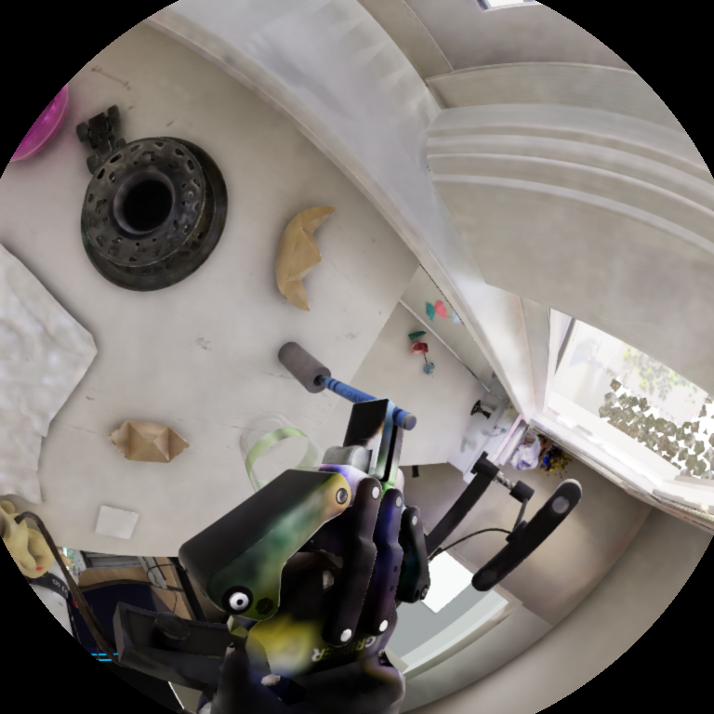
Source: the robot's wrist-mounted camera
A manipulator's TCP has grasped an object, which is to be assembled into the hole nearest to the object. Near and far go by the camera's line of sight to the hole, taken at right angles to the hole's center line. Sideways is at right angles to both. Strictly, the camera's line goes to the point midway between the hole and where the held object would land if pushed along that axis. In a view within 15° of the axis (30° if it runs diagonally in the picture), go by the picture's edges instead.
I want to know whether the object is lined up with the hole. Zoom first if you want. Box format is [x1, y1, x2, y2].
[280, 320, 380, 420]
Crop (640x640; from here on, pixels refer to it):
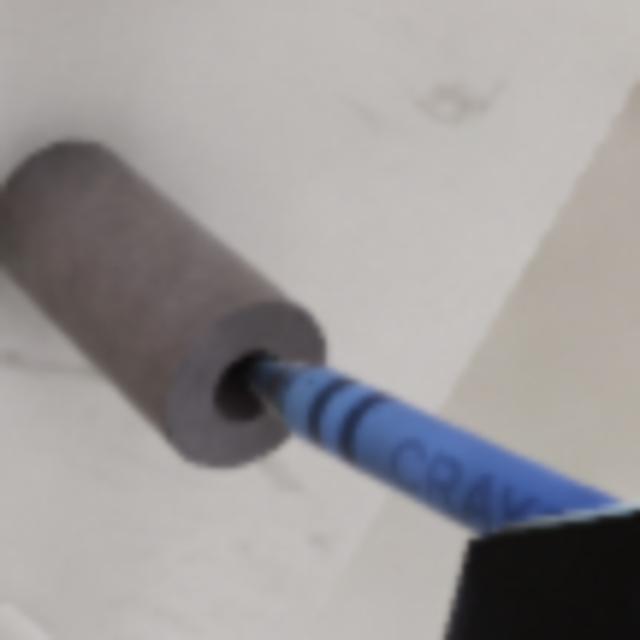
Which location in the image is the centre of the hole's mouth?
(249, 387)
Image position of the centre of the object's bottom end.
(258, 374)
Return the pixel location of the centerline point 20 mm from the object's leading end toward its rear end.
(357, 424)
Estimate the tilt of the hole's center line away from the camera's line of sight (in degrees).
45
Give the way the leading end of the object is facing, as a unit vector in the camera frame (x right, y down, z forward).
[-0.58, -0.18, 0.79]
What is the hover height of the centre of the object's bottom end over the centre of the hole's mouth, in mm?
6
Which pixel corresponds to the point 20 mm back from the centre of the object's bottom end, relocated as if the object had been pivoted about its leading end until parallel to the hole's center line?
(366, 470)
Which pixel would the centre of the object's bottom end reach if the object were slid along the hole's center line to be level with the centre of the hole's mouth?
(230, 349)
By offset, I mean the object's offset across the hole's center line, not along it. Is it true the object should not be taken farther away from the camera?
No
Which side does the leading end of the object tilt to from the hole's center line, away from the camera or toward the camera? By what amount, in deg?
13 deg away
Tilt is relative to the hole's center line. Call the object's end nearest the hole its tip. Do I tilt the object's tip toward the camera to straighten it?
Yes.
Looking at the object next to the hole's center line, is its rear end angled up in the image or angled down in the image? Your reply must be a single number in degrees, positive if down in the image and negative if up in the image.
-8
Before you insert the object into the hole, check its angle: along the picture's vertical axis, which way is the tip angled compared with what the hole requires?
Down
